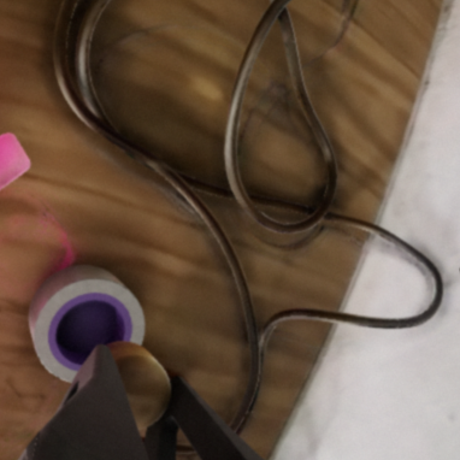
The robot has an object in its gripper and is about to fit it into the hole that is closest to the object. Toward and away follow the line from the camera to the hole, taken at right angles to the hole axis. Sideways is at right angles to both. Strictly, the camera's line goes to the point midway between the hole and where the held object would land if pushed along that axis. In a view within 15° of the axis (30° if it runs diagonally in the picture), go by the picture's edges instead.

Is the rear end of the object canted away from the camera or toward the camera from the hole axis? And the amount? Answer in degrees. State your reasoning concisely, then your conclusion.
If it were straight, the object would be seen about 32° from end-on
It's seen about 20° from end-on
Its rear end leans 32 - 20 = 12° toward the camera, so its leading end points away from the camera
=> 12° toward
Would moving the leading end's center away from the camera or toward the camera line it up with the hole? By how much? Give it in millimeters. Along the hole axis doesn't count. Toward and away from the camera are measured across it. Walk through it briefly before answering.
Leading end at (119, 376), hole at (90, 333)
Gap along the axis ≈ 48.0 mm
Pushed straight in, it lands at (89, 326)
Its miss has a component of 6.9 px toward the camera
Scale that way ≈ 2.04 px/mm
Offset = 6.9 / 2.04 = 3.4 mm
=> 3.4 mm away
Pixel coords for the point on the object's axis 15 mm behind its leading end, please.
(128, 390)
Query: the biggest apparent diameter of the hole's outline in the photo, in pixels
72
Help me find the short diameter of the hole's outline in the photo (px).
62
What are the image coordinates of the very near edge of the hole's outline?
(74, 305)
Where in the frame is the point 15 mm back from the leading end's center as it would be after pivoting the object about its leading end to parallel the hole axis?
(132, 398)
